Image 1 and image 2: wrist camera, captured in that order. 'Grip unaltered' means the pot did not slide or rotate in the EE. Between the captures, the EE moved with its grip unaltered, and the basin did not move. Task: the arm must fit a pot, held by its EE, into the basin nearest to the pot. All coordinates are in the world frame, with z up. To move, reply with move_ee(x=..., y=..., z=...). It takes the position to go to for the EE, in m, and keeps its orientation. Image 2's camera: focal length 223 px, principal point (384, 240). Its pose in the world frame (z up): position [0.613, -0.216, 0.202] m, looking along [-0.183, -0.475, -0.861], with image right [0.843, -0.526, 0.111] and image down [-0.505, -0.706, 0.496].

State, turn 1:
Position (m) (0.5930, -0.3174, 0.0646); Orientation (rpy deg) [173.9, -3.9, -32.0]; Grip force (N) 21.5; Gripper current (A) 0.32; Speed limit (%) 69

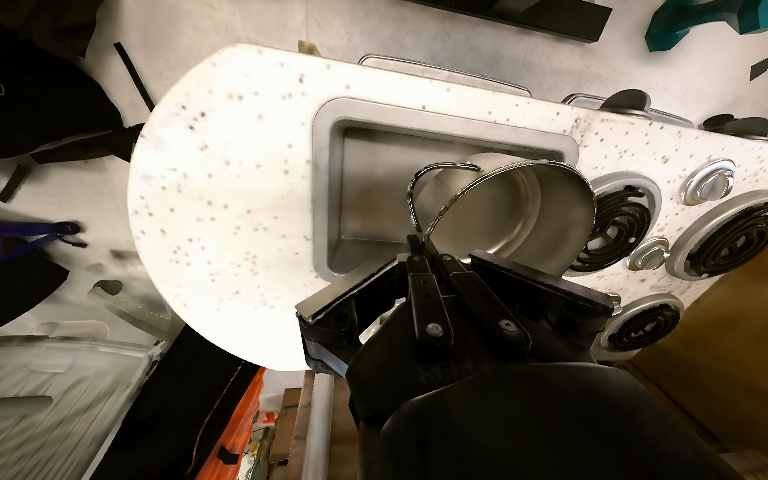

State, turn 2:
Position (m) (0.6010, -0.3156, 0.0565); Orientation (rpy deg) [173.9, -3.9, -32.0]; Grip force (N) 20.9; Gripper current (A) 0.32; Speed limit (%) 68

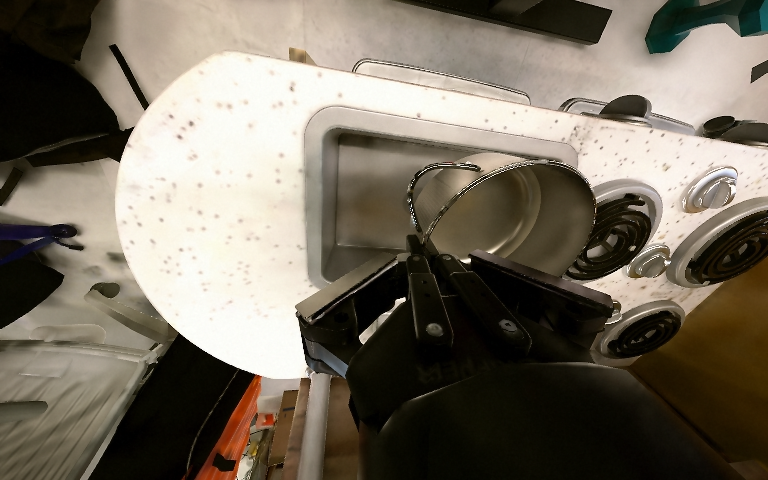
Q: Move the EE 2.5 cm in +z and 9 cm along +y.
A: move_ee(x=0.6010, y=-0.2256, z=0.0815)
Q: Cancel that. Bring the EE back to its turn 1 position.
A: move_ee(x=0.5930, y=-0.3174, z=0.0646)
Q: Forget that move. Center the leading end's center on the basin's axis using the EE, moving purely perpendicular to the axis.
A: move_ee(x=0.5685, y=-0.3161, z=0.0565)
